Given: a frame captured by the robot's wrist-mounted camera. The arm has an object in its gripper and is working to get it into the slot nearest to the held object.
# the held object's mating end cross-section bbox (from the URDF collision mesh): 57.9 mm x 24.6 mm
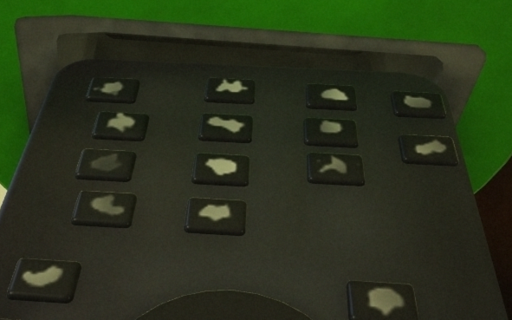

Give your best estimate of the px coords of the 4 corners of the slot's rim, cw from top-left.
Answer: [55, 28], [447, 57], [401, 172], [66, 152]
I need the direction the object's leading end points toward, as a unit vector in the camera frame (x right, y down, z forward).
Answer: [0.07, -0.66, 0.74]
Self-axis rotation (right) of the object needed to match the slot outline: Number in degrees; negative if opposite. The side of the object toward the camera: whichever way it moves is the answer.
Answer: +5
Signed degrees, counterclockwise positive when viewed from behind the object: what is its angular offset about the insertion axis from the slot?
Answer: +5
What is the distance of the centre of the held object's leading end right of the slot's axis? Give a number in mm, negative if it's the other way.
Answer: +0.2
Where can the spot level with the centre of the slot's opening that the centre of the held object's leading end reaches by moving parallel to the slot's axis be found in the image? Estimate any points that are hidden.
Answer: [246, 106]
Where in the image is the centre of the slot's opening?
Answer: [244, 107]
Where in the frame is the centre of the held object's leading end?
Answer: [246, 117]
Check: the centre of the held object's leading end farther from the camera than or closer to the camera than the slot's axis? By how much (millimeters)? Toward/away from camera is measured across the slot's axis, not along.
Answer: 0.2 mm closer
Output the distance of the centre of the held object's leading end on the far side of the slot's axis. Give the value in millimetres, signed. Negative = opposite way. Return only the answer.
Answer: -0.2
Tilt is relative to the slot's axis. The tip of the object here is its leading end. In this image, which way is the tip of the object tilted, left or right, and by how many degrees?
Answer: Right, 4 degrees
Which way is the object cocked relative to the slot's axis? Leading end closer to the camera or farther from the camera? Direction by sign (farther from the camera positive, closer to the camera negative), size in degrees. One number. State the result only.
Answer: +1
